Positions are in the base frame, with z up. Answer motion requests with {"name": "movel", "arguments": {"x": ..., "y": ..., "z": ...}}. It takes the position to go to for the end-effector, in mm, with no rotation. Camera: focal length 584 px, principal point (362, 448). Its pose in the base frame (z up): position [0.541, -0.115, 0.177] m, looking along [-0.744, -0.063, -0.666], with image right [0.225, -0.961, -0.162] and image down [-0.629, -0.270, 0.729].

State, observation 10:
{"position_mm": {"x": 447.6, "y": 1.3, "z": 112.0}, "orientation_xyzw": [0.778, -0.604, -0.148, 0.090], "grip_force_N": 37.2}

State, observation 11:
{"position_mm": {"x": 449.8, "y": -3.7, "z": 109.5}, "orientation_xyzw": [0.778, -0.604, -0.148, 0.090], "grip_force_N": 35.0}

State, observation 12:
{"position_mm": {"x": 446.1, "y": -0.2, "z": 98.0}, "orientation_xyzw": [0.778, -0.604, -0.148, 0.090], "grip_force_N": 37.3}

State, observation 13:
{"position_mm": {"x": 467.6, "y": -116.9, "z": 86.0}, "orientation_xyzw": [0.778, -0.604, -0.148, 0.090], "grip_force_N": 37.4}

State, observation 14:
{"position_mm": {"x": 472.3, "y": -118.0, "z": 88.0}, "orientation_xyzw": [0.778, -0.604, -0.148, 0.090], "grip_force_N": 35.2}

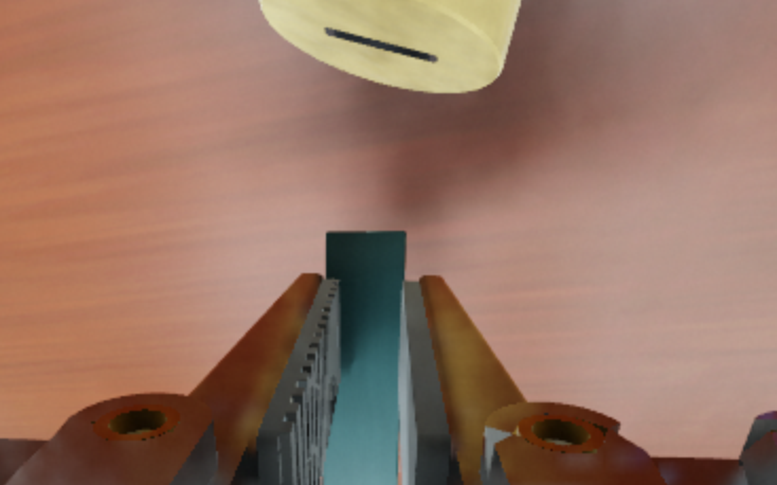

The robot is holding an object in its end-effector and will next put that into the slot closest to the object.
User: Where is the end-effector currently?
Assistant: {"x": 472.3, "y": -118.0, "z": 88.0}
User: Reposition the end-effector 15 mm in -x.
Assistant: {"name": "movel", "arguments": {"x": 457.3, "y": -118.0, "z": 88.0}}
